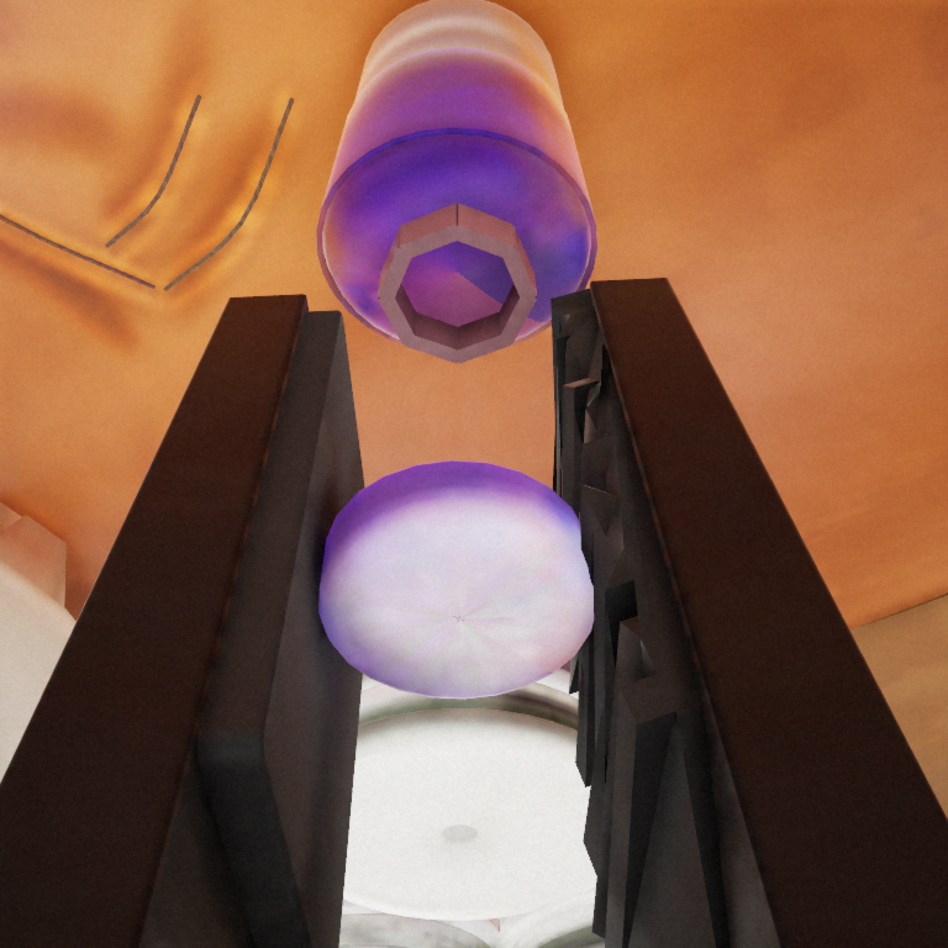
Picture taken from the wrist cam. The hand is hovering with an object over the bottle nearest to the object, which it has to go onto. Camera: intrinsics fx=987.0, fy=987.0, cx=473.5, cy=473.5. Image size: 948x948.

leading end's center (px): (457, 548)
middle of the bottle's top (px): (457, 297)
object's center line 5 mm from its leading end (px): (457, 597)
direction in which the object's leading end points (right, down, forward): [-0.03, -0.57, 0.82]
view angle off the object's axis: 39°
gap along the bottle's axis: 26 mm
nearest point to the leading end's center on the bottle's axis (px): (456, 499)
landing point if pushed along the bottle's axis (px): (457, 342)
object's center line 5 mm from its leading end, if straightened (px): (456, 603)
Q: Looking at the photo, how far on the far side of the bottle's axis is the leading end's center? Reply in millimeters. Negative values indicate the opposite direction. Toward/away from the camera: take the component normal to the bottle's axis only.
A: 5
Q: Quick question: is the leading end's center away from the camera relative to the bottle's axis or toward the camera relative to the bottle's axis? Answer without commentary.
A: away
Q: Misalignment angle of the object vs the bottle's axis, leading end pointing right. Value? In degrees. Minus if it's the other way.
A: -1
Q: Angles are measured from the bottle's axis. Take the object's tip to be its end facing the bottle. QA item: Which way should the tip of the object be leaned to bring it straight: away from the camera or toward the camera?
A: The tip should be leaned 6° toward the camera.
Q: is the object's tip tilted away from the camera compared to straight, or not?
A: yes
